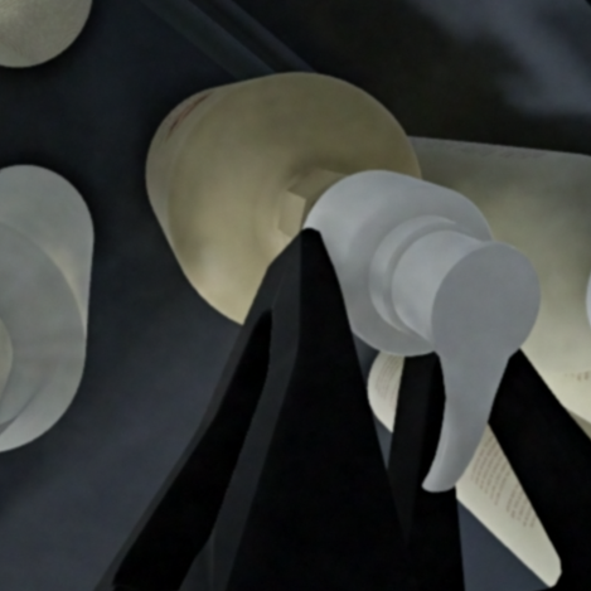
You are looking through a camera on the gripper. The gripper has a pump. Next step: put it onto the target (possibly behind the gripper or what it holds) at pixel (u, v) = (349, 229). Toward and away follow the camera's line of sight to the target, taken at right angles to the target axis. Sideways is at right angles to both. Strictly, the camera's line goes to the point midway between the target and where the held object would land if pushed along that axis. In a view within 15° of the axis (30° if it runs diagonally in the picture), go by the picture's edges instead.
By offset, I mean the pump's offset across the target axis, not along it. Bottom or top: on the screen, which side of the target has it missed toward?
bottom
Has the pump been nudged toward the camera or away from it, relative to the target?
Toward it
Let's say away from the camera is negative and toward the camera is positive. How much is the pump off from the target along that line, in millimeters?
+2.1 mm
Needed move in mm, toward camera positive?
-2.1 mm
